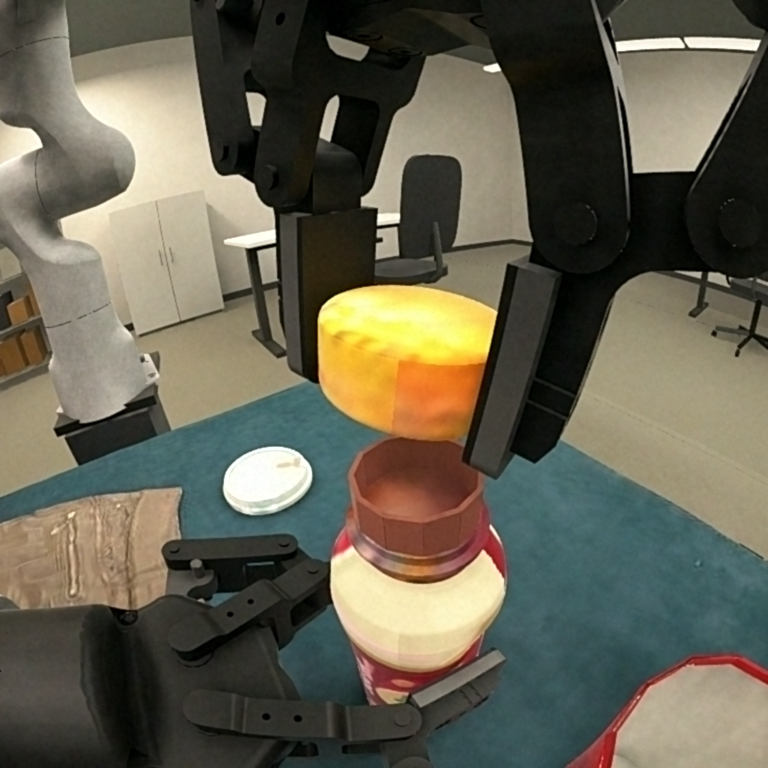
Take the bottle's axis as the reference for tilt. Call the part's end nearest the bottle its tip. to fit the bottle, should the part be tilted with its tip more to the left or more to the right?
right
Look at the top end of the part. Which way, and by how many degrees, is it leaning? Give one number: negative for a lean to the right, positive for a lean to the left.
-8.6°
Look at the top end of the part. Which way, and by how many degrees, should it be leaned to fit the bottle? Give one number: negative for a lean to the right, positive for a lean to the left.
+8.6°
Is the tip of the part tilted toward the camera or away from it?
away
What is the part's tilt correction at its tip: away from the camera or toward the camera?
The tip needs 3.8° toward the camera.
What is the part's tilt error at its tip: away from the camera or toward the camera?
The tip is off by 3.8° away from the camera.
